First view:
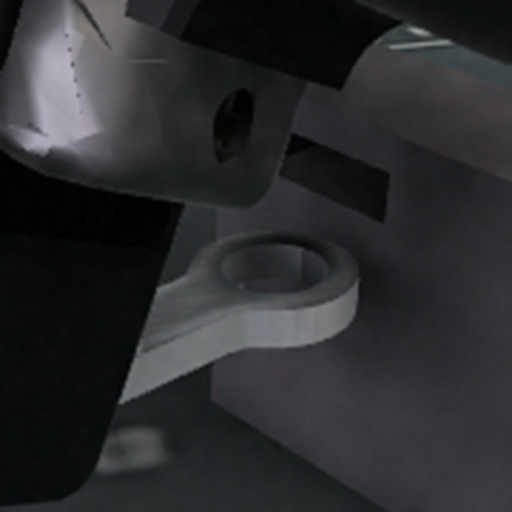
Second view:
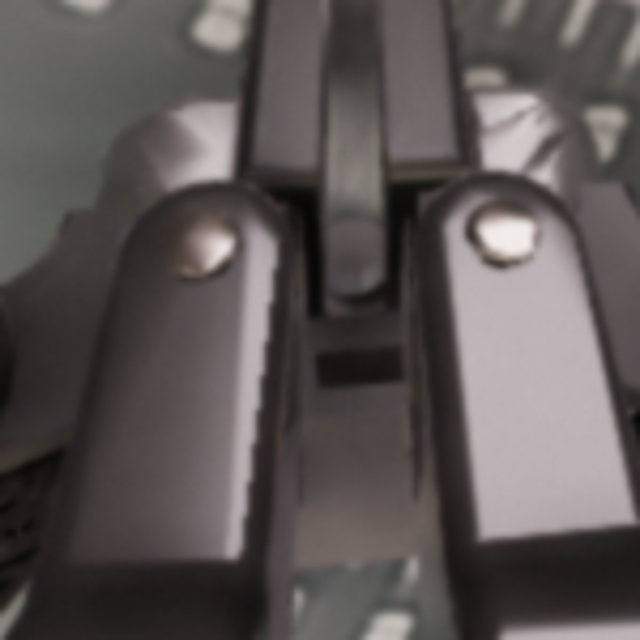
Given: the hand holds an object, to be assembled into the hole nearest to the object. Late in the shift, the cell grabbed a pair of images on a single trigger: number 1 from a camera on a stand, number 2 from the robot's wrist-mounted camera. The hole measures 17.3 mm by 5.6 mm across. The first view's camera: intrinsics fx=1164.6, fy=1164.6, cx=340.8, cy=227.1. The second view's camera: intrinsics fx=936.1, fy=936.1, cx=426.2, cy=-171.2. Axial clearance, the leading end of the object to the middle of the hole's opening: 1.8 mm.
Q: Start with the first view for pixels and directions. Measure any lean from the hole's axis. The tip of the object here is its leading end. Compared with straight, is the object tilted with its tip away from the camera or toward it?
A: It's tilted with its tip toward the camera.
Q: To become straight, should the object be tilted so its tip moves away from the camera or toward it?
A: It should be tilted so its tip moves away from the camera.
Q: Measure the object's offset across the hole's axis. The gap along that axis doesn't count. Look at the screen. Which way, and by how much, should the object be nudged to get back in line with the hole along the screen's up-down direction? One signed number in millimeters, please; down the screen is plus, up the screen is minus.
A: -9.0 mm
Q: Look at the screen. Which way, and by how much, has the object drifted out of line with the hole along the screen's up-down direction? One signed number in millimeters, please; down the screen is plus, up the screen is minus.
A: +9.0 mm
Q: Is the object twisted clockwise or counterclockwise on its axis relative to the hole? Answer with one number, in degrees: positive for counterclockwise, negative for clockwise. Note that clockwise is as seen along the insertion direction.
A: +0.6
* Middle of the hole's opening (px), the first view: (321, 170)
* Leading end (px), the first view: (335, 261)
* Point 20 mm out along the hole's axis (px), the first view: (173, 230)
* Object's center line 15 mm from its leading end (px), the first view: (221, 309)
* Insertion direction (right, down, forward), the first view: [0.65, -0.31, 0.69]
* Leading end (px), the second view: (351, 305)
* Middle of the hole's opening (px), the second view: (386, 364)
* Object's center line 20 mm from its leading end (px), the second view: (351, 158)
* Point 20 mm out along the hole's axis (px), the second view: (375, 210)
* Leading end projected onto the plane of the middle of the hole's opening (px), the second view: (352, 317)
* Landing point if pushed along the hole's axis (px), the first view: (346, 255)
